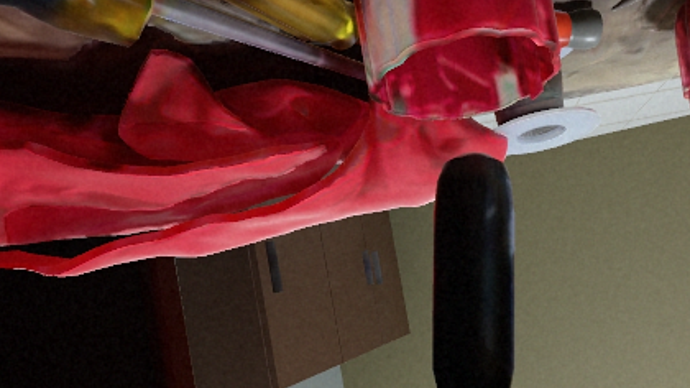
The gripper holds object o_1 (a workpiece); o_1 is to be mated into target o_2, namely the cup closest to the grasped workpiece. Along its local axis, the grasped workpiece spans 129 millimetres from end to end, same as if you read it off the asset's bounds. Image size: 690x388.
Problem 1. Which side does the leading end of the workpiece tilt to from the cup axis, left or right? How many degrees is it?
10° right
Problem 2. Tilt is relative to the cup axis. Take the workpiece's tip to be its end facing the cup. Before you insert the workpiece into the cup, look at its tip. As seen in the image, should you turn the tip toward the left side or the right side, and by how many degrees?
The left side, 10 degrees
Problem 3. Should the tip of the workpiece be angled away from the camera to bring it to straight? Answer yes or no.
no
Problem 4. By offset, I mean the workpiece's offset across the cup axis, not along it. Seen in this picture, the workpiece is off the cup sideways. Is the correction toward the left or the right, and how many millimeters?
Toward the right, 1.8 mm
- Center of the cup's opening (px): [467, 83]
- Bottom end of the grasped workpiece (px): [474, 158]
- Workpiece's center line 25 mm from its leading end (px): [474, 253]
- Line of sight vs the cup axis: 67°
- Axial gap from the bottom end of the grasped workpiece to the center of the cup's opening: 20.0 mm
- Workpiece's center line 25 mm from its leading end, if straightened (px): [491, 252]
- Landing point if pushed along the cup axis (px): [460, 84]
